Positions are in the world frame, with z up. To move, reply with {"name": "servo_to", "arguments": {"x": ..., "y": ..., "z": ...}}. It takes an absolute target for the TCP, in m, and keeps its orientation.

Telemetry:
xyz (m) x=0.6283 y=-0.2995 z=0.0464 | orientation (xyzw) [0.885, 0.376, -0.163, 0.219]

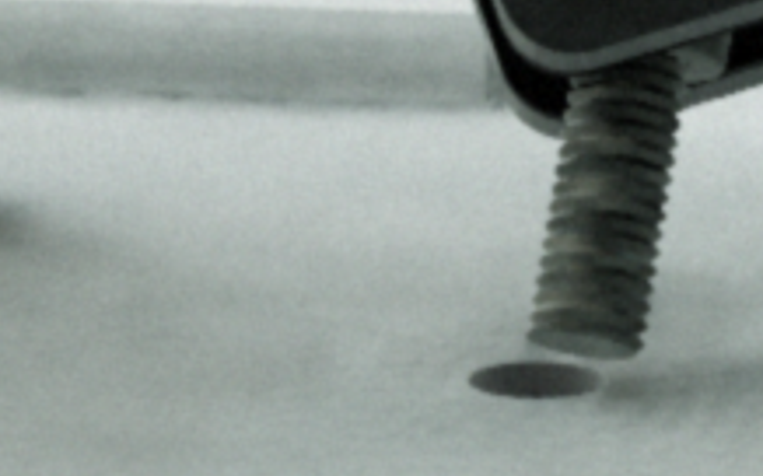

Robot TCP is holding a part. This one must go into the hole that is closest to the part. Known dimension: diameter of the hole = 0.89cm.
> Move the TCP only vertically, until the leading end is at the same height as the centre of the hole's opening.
{"name": "servo_to", "arguments": {"x": 0.6283, "y": -0.2995, "z": 0.0438}}
